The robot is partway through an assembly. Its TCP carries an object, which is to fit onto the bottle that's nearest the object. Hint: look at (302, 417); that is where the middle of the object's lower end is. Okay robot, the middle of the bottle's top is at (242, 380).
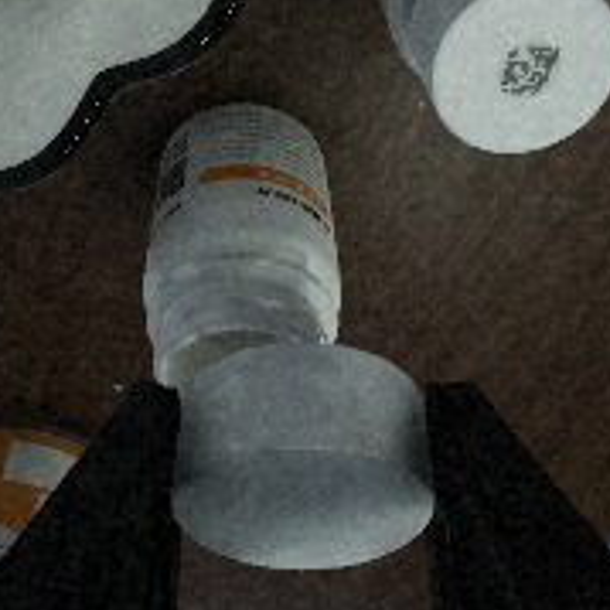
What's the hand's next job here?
Swing the object's tail end 3.2 degrees right, pivoting on its leading end. Move the object 7.9 mm left and 12.8 mm away from the camera. Then guide it straight on.
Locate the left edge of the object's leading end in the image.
(182, 413)
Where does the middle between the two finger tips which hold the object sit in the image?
(302, 421)
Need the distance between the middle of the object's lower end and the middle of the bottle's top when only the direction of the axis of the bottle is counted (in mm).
16.8 mm
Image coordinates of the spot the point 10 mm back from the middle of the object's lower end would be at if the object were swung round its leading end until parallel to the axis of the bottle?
(307, 483)
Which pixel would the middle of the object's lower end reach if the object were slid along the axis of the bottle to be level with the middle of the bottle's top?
(295, 321)
